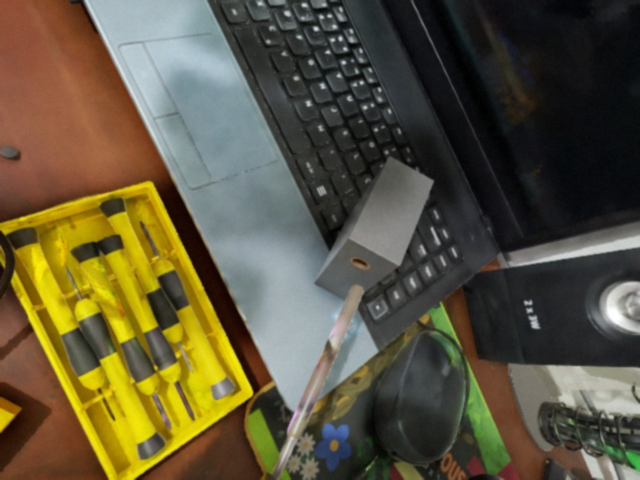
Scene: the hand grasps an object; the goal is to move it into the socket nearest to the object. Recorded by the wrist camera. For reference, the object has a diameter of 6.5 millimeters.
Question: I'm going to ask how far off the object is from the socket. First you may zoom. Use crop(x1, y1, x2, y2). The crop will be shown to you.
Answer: crop(330, 250, 450, 370)
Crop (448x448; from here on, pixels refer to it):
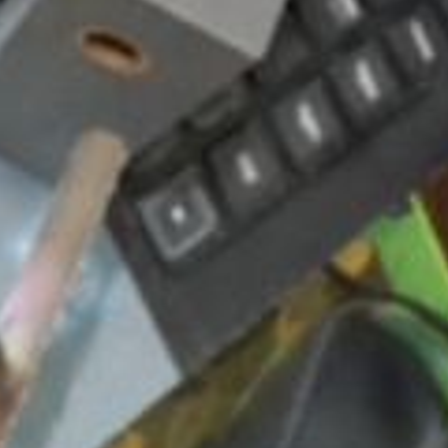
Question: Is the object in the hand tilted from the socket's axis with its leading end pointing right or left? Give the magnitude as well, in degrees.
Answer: 0°
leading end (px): [106, 139]
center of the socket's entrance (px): [112, 50]
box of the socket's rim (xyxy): [82, 32, 142, 69]
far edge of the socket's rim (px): [106, 63]
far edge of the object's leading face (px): [102, 147]
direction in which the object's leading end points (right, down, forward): [0.42, -0.78, 0.46]
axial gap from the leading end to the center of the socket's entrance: 11 mm
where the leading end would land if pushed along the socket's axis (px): [138, 68]
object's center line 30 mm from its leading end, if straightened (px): [15, 343]
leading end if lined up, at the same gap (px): [79, 121]
